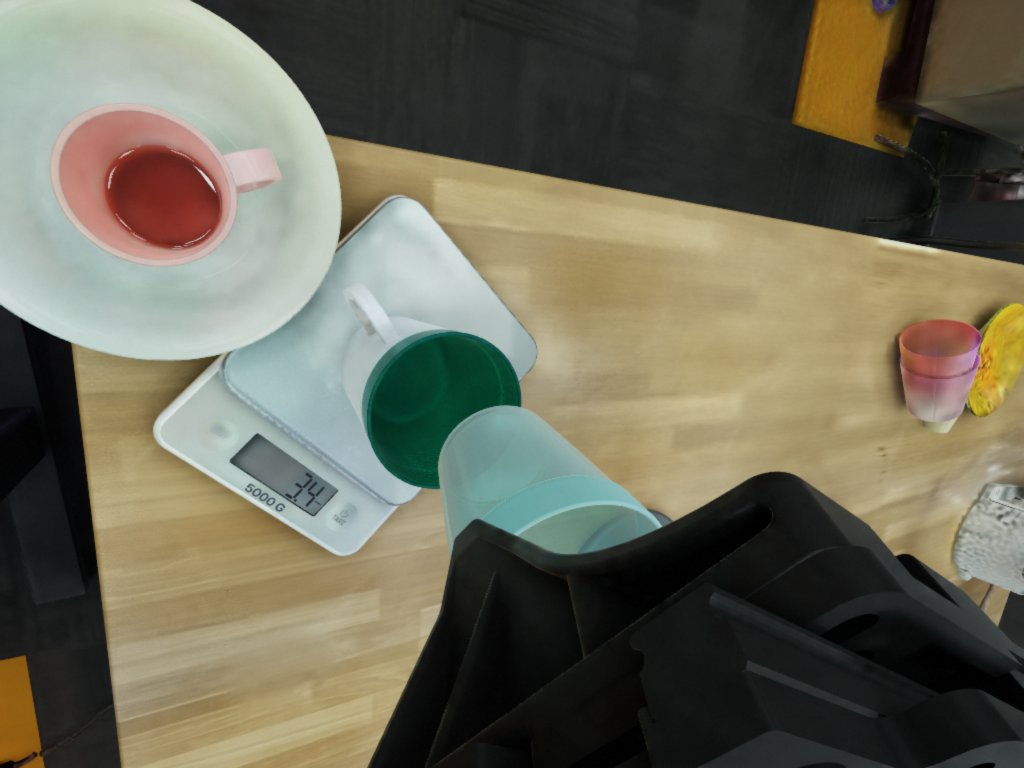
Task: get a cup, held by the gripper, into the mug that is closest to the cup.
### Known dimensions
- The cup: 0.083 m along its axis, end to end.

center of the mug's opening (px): [450, 413]
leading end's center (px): [496, 456]
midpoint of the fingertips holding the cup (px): [475, 531]
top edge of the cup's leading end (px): [499, 404]
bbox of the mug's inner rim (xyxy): [371, 335, 518, 485]
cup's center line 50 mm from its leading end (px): [534, 527]
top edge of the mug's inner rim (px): [447, 335]
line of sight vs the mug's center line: 27 deg
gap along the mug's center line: 10.5 mm
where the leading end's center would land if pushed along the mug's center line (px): [486, 448]
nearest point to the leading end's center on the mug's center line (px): [458, 420]
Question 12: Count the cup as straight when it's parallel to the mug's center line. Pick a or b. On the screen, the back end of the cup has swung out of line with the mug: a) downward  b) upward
a
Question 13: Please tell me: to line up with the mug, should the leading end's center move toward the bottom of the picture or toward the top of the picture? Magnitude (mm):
up, 20.9 mm
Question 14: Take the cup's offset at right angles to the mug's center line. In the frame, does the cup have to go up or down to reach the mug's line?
It has to go up in the frame.
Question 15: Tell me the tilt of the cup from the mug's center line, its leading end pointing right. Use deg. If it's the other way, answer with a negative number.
8
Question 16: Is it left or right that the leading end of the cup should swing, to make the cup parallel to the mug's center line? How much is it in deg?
left, 8 deg
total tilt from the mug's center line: 13 deg
